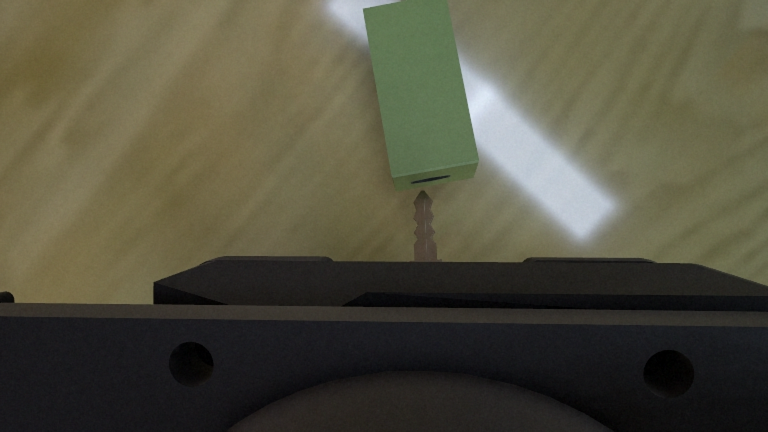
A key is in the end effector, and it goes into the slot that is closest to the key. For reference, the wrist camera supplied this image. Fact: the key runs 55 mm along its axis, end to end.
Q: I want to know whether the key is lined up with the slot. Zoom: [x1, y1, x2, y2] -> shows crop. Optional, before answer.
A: [360, 140, 510, 290]
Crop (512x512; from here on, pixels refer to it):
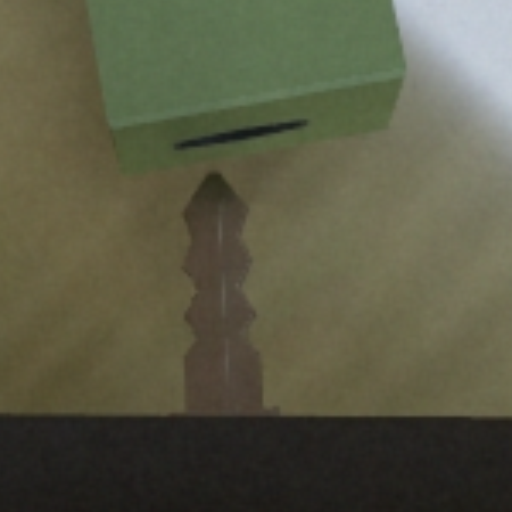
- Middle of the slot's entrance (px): (240, 134)
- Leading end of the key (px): (213, 174)
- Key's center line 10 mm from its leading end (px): (219, 303)
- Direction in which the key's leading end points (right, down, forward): [-0.03, -0.96, 0.28]
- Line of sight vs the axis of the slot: 77.2°
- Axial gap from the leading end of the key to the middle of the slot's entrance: 2.6 mm
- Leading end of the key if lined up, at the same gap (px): (246, 168)
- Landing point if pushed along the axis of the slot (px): (207, 140)

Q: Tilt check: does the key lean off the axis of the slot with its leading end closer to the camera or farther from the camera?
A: Farther

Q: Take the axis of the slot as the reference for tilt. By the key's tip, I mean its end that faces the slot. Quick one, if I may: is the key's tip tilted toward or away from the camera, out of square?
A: Away

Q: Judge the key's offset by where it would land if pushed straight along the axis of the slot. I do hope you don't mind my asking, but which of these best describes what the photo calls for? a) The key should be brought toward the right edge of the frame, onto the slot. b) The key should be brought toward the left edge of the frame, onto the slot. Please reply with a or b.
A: a

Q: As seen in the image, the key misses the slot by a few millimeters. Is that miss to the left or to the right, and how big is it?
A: To the left, 2.5 mm

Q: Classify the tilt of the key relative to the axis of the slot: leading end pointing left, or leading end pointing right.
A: Right

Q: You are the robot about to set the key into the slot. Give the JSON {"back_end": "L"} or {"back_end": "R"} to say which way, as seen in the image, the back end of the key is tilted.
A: {"back_end": "L"}
